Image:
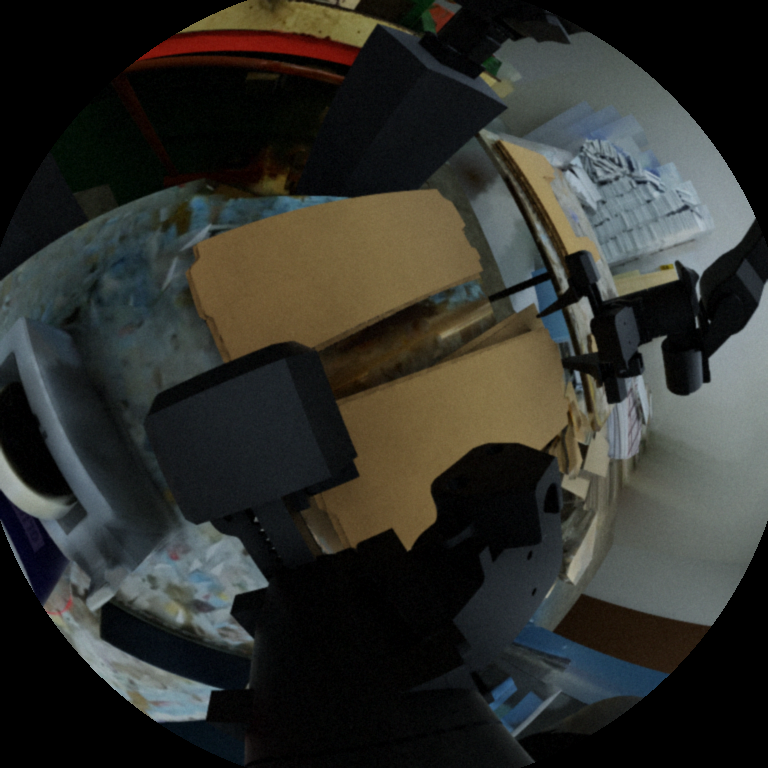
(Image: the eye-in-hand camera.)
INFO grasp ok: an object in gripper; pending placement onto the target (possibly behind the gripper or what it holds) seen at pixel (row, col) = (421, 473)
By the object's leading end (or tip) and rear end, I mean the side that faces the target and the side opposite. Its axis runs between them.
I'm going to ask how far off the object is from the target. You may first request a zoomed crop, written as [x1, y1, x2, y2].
[110, 270, 570, 730]
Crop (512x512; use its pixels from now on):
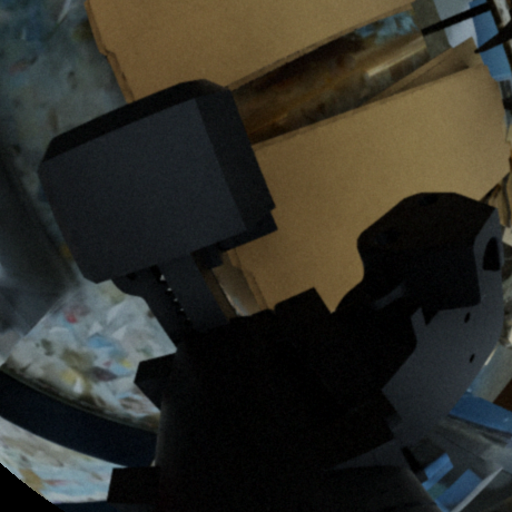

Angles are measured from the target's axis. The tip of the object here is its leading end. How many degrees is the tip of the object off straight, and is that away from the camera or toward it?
2°, away from the camera

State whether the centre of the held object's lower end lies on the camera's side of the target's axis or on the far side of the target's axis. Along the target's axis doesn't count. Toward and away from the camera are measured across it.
Camera's side

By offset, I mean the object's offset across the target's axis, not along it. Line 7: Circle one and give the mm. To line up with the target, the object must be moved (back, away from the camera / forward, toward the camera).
Back, away from the camera, 10.1 mm

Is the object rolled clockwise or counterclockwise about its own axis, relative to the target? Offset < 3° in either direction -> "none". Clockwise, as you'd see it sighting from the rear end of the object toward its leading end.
Clockwise

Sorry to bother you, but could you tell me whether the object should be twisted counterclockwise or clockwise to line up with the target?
Counterclockwise

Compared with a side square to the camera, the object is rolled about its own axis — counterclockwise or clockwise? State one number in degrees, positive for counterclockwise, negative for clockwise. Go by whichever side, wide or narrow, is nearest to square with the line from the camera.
23

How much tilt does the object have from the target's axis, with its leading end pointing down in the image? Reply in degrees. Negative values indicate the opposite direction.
0

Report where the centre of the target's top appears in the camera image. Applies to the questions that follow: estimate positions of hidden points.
(404, 168)

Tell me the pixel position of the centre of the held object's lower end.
(414, 168)

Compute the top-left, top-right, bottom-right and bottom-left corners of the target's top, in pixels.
(209, 211), (461, 48), (493, 142), (298, 337)

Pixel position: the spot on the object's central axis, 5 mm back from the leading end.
(419, 168)

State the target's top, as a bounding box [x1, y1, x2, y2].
[209, 48, 493, 337]

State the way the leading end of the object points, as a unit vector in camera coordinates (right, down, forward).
[-0.43, 0.08, 0.90]

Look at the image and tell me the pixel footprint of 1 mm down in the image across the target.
1.2

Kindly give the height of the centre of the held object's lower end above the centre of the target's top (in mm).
20.7

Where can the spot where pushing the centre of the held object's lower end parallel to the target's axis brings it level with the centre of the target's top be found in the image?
(396, 168)
